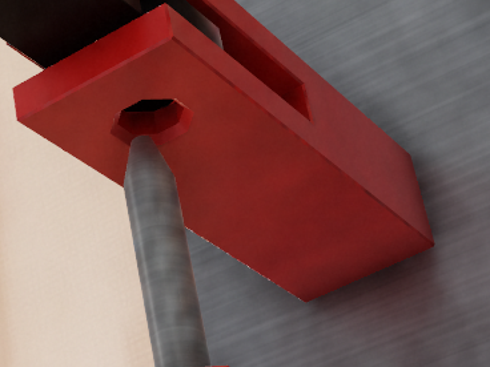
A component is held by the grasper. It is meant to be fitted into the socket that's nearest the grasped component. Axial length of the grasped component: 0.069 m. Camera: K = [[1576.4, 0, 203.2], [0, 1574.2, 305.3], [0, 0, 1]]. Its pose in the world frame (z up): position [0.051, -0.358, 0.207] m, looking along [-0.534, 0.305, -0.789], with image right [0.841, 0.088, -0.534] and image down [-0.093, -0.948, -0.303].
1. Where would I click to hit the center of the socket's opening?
(152, 122)
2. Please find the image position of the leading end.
(141, 139)
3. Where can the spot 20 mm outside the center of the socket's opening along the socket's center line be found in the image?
(179, 269)
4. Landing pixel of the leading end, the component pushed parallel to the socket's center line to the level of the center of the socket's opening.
(136, 114)
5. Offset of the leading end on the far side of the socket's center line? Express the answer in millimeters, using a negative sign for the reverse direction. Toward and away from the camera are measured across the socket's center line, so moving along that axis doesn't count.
-2.3
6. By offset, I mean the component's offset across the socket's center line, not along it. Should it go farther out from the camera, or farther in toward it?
Farther out from the camera, 2.3 mm.
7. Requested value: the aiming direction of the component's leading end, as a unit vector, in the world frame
[-0.31, 0.95, -0.01]
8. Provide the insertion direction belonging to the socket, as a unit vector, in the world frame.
[-0.30, 0.95, 0.00]
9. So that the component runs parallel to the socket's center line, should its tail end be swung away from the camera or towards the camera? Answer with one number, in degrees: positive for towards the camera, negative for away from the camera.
-1
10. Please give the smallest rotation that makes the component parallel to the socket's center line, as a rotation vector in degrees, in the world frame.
[0, 0, 0]
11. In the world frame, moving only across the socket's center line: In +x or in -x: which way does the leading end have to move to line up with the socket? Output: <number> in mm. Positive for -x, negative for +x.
-0.3
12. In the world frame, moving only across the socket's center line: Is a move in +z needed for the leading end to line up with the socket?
no
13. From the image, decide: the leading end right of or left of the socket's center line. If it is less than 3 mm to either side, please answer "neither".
neither
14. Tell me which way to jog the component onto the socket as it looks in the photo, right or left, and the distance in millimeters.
Right, 1.6 millimeters
